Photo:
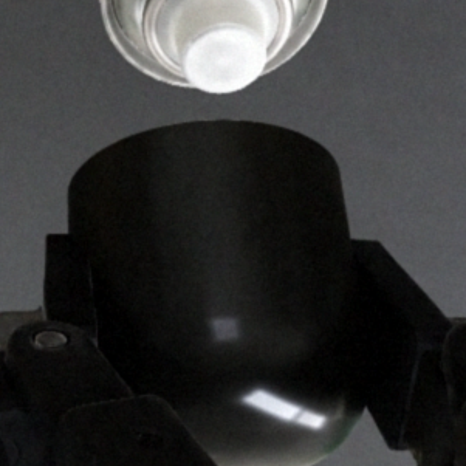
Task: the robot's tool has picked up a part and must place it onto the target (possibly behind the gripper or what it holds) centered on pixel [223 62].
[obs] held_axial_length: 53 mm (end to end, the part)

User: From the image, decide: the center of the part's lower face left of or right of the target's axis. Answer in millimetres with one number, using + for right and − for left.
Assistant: -8

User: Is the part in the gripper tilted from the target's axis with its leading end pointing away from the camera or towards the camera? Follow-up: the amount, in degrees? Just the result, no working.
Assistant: Towards, 15 degrees

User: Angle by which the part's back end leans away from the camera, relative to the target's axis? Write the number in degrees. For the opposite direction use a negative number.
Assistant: 15

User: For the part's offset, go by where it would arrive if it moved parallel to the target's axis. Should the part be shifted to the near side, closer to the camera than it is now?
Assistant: Yes

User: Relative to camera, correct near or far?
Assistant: Near
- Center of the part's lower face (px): (201, 193)
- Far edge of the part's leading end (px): (212, 250)
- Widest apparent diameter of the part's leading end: 273 px
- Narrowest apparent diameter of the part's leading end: 131 px
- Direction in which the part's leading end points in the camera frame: [-0.01, -0.87, 0.49]
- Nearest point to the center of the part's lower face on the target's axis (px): (237, 149)
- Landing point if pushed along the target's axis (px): (191, 106)
